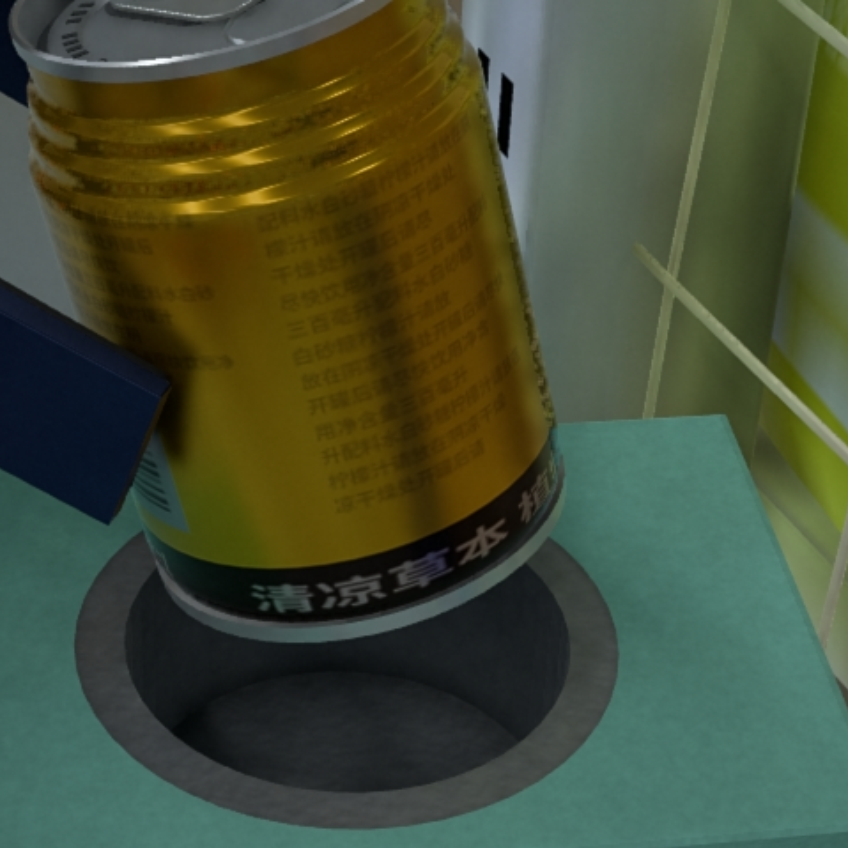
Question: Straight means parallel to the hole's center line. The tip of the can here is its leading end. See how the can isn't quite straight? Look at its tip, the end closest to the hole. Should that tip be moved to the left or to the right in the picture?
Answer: Left
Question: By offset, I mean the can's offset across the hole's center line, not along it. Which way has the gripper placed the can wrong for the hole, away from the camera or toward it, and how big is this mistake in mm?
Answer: Away from the camera, 9 mm.
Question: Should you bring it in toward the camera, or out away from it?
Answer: In toward the camera
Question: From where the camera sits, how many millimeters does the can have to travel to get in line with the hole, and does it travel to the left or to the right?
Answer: 1 mm, to the left
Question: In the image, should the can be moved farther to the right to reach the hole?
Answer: No
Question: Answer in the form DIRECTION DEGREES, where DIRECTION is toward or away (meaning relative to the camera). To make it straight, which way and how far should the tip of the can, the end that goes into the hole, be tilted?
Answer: away 5
